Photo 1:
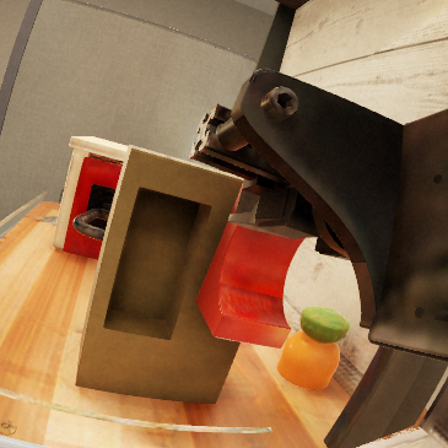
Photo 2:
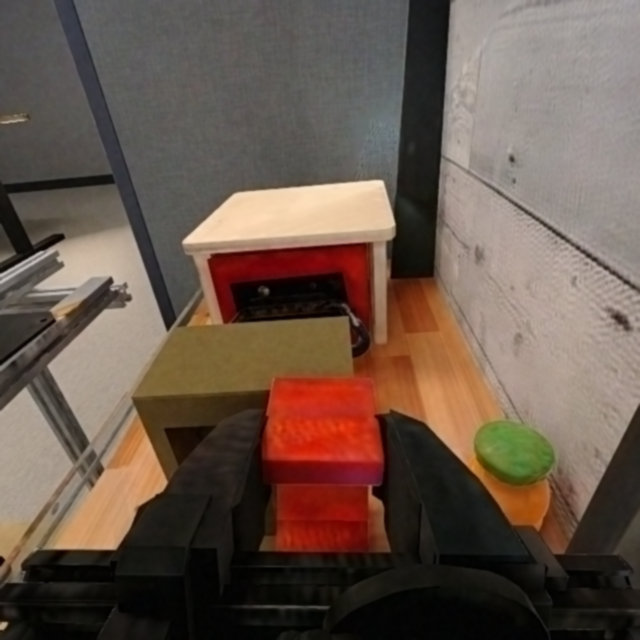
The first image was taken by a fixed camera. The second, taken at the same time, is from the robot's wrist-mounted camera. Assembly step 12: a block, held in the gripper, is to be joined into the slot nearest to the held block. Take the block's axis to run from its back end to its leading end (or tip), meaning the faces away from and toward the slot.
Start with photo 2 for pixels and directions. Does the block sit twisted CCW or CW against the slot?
It sits twisted 4° CW.
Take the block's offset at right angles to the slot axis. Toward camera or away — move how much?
27.4 mm away from the camera.
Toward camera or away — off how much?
27.4 mm toward the camera.
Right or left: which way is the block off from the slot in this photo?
It's off to the right.
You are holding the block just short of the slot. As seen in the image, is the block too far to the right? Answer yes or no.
Yes
